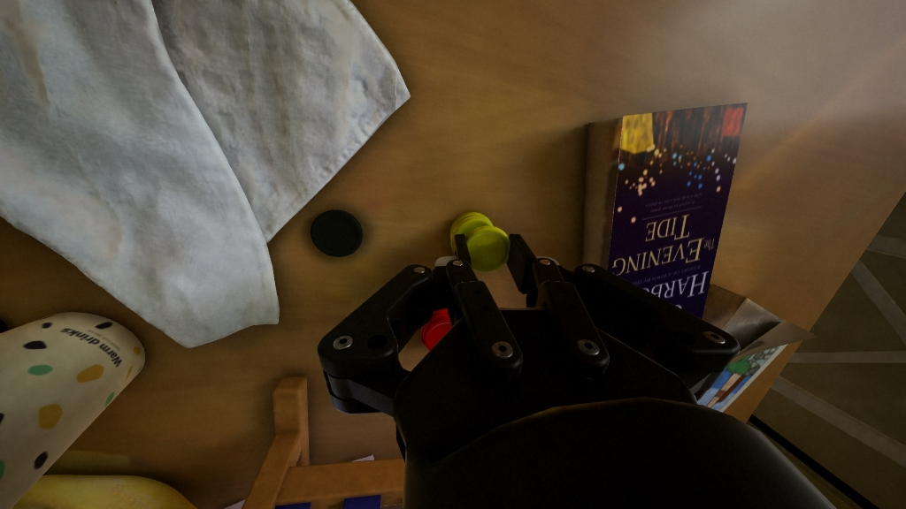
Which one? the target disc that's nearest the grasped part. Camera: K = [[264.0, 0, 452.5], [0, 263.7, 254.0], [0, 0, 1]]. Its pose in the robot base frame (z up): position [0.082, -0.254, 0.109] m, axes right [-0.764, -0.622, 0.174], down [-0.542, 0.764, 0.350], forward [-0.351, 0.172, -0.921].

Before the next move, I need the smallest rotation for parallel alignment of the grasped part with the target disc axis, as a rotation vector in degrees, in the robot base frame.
[11, -1, 0]

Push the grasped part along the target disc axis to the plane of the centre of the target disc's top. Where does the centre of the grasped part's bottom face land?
(483, 244)

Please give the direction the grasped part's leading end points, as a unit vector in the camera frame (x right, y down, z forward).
[-0.04, -0.48, 0.88]

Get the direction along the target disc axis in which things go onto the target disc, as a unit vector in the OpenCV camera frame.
[-0.17, -0.35, 0.92]

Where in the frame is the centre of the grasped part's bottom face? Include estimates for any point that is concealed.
(485, 247)

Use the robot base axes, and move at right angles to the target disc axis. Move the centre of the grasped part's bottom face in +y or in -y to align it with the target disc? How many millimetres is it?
+y, 2.0 mm

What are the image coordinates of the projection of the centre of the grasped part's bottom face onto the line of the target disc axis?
(477, 245)

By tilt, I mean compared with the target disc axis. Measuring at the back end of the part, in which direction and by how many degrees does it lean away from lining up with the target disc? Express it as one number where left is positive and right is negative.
+8°

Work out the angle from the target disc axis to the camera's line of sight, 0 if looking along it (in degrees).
23°

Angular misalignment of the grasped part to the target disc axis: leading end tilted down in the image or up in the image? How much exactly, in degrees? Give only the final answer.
up, 8°

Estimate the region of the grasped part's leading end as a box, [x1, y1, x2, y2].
[461, 225, 509, 268]

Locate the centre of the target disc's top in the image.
(475, 242)

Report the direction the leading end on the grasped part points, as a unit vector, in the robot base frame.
[-0.02, -0.19, -0.98]

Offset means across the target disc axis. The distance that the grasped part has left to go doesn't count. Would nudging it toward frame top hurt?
No

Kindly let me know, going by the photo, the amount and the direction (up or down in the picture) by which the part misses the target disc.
Down, 2.0 mm
